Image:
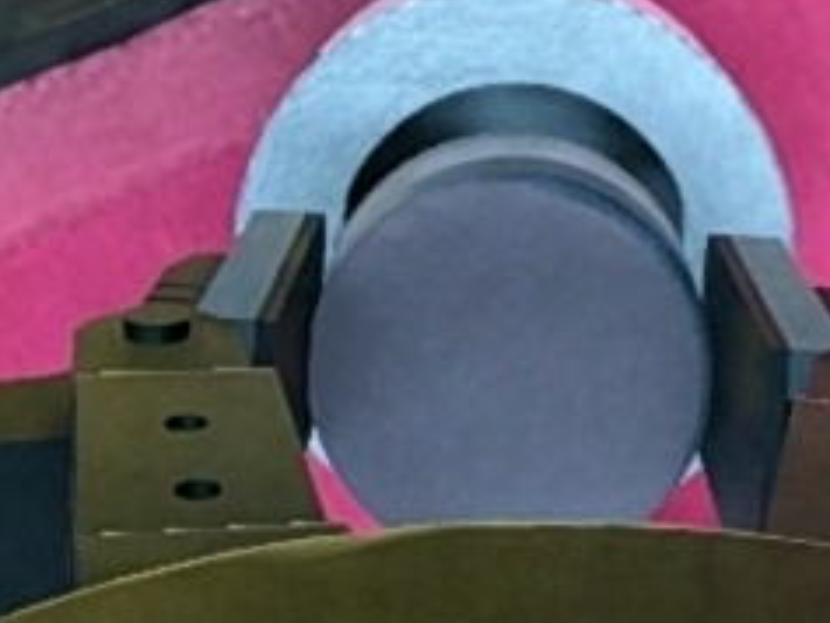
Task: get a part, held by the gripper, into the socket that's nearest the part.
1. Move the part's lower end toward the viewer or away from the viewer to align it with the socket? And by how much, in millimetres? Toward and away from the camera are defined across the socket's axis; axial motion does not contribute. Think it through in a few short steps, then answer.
Leading end at (509, 315), socket at (514, 262)
Gap along the axis ≈ 11.1 mm
Pushed straight in, it lands at (509, 285)
Its miss has a component of 23.2 px away from the viewer
Scale that way ≈ 8.81 px/mm
Offset = 23.2 / 8.81 = 2.6 mm
Answer: Toward, 2.6 mm
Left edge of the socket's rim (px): (332, 263)
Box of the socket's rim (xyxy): [332, 82, 695, 440]
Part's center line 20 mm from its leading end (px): (510, 378)
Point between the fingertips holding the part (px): (511, 340)
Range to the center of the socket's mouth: 19.6 cm
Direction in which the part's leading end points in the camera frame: [0.00, -0.05, 1.00]
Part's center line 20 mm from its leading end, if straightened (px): (509, 378)
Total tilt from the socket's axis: 0 deg
